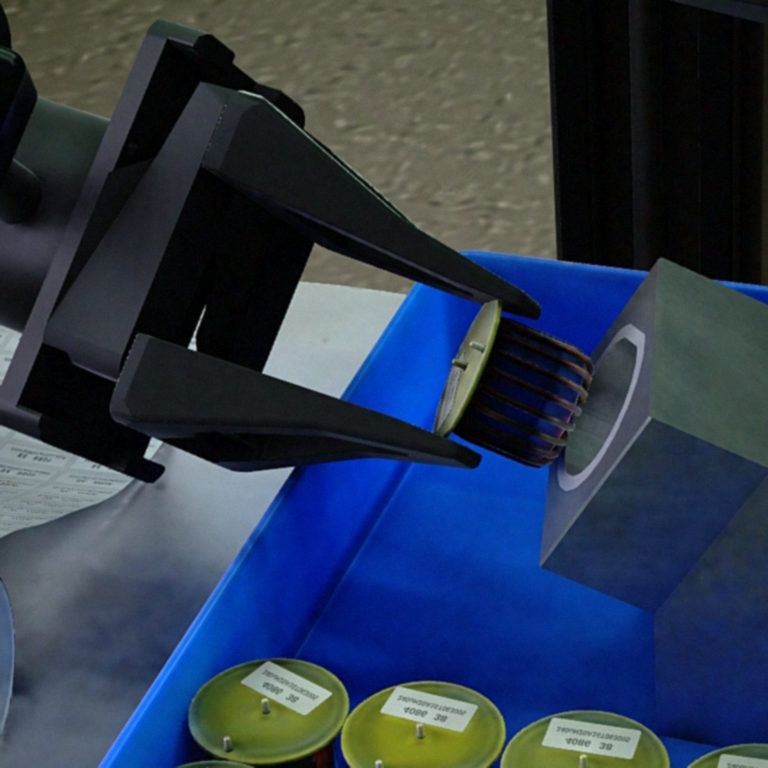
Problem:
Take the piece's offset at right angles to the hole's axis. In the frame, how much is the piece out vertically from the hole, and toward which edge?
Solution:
4.1 mm, toward the bottom edge
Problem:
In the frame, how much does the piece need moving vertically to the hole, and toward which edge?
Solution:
4.1 mm, toward the top edge
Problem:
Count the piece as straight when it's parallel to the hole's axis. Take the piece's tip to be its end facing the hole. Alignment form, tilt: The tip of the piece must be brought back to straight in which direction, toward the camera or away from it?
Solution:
The tip must be brought back 3° away from the camera.
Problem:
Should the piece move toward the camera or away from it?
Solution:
toward
